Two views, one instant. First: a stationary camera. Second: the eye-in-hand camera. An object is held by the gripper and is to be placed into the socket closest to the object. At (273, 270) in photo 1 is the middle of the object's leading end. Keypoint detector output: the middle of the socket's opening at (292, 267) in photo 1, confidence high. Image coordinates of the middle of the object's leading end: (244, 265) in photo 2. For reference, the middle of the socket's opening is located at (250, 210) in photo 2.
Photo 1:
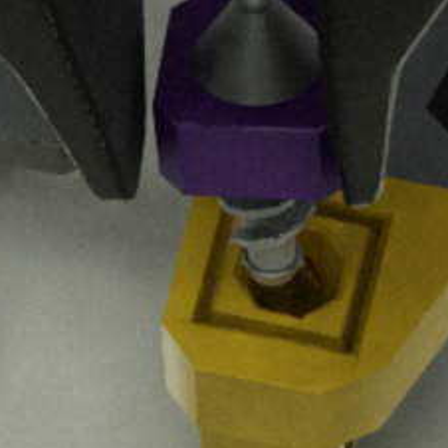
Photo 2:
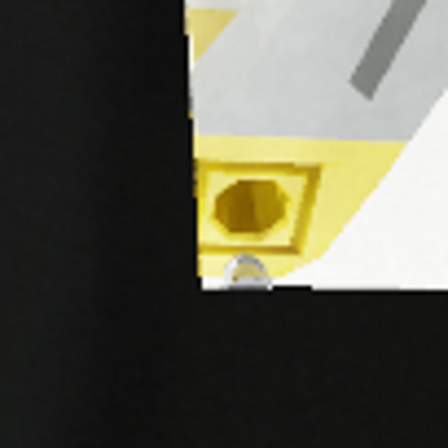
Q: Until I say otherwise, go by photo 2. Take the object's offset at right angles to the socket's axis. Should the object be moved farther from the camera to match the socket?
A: No
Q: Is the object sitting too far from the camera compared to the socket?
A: Yes
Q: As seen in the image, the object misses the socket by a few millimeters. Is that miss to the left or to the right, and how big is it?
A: To the left, 2.4 mm
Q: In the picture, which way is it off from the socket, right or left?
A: left
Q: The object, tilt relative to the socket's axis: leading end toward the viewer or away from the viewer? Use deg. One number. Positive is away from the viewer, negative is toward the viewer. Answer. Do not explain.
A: 11.5
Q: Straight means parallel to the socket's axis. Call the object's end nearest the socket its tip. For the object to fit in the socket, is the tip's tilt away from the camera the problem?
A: Yes
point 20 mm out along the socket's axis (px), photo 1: (293, 178)
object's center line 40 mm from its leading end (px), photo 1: (255, 17)
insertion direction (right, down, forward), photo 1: [0.02, 0.47, 0.88]
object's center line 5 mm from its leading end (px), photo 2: (245, 283)
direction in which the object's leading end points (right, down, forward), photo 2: [-0.02, -0.45, 0.89]
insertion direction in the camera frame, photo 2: [-0.09, -0.61, 0.79]
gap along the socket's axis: 7.3 mm
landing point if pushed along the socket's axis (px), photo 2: (239, 233)
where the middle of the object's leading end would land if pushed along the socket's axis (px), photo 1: (273, 301)
